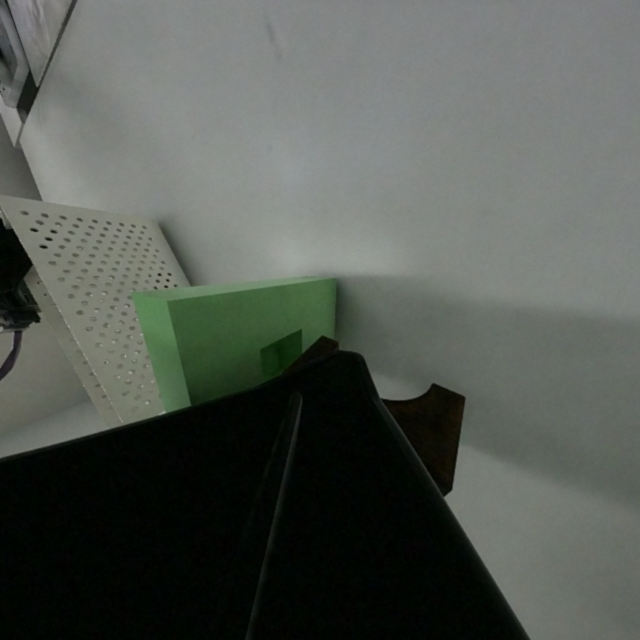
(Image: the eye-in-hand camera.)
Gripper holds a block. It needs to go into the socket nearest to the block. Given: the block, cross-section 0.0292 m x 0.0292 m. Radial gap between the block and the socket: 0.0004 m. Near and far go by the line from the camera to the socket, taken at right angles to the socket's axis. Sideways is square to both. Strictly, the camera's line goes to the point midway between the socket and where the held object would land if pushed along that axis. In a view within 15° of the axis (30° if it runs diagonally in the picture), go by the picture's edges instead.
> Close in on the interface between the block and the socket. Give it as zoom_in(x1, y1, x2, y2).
zoom_in(170, 260, 460, 550)
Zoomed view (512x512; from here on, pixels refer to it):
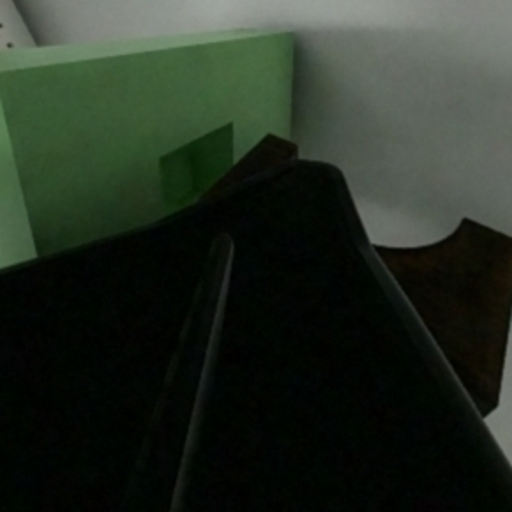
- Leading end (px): (241, 200)
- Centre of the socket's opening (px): (203, 185)
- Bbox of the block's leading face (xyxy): [191, 131, 274, 269]
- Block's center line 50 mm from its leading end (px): (432, 314)
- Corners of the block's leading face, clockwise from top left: (191, 202), (268, 131), (274, 198), (213, 269)
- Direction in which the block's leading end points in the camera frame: [-0.80, -0.30, 0.52]
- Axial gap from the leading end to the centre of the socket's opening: 11 mm
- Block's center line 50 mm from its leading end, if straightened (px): (443, 272)
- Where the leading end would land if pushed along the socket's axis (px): (209, 188)
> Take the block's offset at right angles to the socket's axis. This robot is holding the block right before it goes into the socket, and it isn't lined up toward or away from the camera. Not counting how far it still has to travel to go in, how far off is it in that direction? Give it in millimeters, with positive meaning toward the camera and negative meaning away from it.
-4 mm
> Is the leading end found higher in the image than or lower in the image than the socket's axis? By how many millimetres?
0 mm
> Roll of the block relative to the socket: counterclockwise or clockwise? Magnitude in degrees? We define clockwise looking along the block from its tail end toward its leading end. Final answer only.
Counterclockwise, 18 degrees
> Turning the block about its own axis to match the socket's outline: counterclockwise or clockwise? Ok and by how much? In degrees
Clockwise, 18 degrees
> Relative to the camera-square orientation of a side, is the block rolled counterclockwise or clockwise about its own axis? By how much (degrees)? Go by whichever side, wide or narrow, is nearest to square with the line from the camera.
Clockwise, 28 degrees
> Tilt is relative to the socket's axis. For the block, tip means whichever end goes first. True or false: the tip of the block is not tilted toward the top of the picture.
False
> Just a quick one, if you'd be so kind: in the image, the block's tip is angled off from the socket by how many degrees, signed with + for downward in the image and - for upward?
-9°
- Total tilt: 9 degrees
